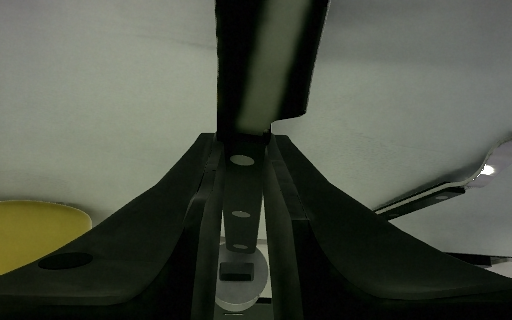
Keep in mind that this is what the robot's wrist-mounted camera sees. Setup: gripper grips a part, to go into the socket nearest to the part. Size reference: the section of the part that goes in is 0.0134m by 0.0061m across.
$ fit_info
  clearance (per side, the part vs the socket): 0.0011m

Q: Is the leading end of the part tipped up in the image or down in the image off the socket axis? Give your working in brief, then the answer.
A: Leading end at x=241, y=247
50 mm back along its center line: x=242, y=213
If it were straight, that would be at x=244, y=221
The difference has a component of 7.9 px up in the image
At about 2.71 px/mm, that's 7.9 / 2.71 = 2.9 mm
Its tail end leans asin(2.9 / 50) = 3° that way, so its leading end points down in the image
Answer: down
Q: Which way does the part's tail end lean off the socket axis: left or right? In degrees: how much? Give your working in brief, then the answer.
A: Leading end at x=241, y=247
50 mm back along its center line: x=242, y=213
If it were straight, that would be at x=244, y=221
The difference has a component of 1.6 px left
At about 2.78 px/mm, that's 1.6 / 2.78 = 0.6 mm
Its tail end leans asin(0.6 / 50) = 1° that way, so its leading end points right
Answer: 1 degree left
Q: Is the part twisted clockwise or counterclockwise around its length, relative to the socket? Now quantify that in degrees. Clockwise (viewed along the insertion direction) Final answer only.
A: 7 degrees clockwise
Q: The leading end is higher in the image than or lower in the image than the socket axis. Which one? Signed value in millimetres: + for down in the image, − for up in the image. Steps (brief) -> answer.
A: Leading end at x=241, y=247, socket at x=236, y=271
Gap along the axis ≈ 1.2 mm
Pushed straight in, it lands at x=241, y=248
Its miss has a component of 23.6 px up in the image
Scale that way ≈ 2.23 px/mm
Offset = 23.6 / 2.23 = 10.6 mm
Answer: -10.6
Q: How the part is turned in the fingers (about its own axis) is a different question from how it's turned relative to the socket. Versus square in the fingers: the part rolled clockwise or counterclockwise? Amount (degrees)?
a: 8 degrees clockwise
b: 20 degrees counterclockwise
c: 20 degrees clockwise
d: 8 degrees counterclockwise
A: a
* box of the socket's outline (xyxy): [218, 261, 254, 281]
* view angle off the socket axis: 8 degrees
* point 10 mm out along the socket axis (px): x=237, y=268
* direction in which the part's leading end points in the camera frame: [-0.04, 0.40, 0.91]
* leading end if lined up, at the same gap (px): x=236, y=271
